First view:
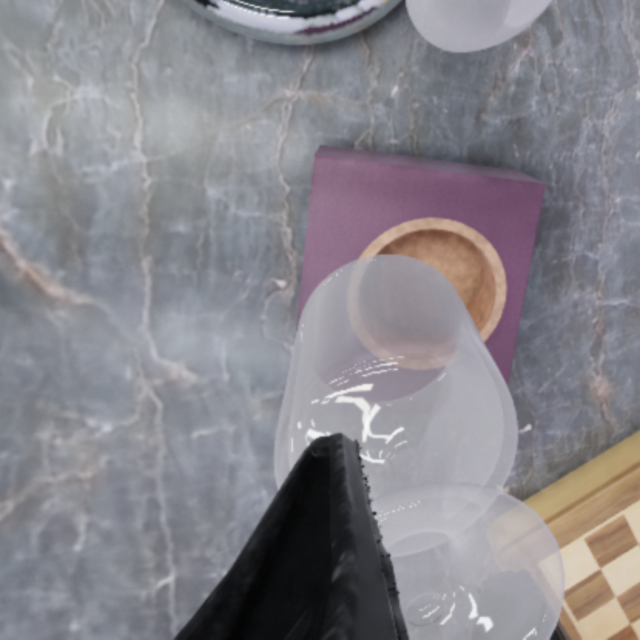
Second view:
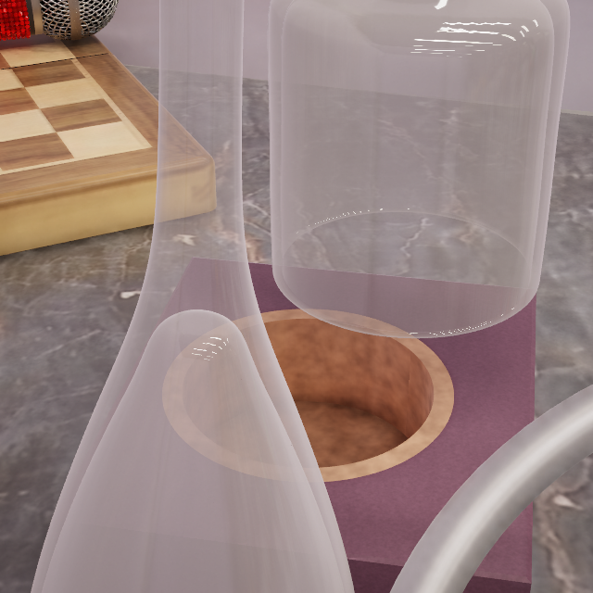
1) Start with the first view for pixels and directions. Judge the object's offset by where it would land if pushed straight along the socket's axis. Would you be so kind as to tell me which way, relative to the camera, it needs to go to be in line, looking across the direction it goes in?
Away from the camera
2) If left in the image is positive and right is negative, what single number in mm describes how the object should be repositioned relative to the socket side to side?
-23.3 mm
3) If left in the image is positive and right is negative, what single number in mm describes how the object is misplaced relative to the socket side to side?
+23.3 mm
